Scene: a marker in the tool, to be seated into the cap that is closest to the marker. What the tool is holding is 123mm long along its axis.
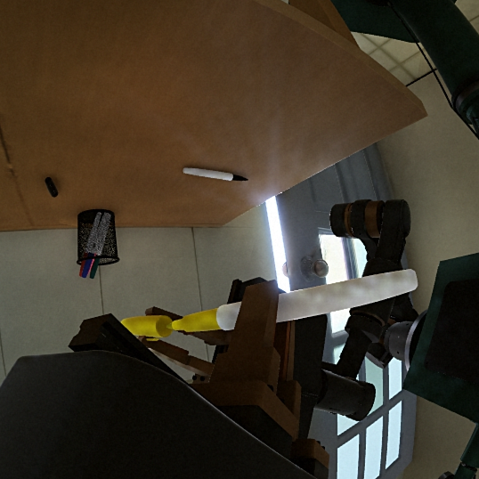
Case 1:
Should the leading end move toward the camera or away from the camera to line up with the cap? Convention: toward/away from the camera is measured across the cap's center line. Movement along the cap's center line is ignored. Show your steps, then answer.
Leading end at (166, 326), cap at (164, 326)
Gap along the axis ≈ 15.3 mm
Pushed straight in, it lands at (152, 326)
Its miss has a component of 12.6 px toward the camera
Scale that way ≈ 1.41 px/mm
Offset = 12.6 / 1.41 = 8.9 mm
Answer: away
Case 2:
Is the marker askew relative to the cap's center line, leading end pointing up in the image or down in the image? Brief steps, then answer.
Leading end at (166, 326)
50 mm back along its center line: (249, 313)
If it were straight, that would be at (235, 326)
The difference has a component of 13.0 px up in the image
At about 2.3 px/mm, that's 13.0 / 2.3 = 5.7 mm
Its back end leans asin(5.7 / 50) = 7° that way, so its leading end points down in the image
Answer: down
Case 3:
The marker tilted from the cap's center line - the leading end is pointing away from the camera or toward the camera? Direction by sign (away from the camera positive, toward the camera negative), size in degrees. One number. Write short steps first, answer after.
If it were straight, the marker would be seen about 35° from end-on
It's seen about 48° from end-on
Its back end leans 48 - 35 = 13° away from the camera, so its leading end points toward the camera
Answer: -13
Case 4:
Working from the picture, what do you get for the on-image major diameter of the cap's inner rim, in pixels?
19 px
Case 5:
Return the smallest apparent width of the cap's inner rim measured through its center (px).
16 px
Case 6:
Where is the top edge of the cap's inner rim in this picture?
(164, 316)
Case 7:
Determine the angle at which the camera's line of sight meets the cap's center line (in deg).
34°
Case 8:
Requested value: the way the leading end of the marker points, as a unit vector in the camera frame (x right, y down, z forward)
[-0.83, 0.23, 0.52]
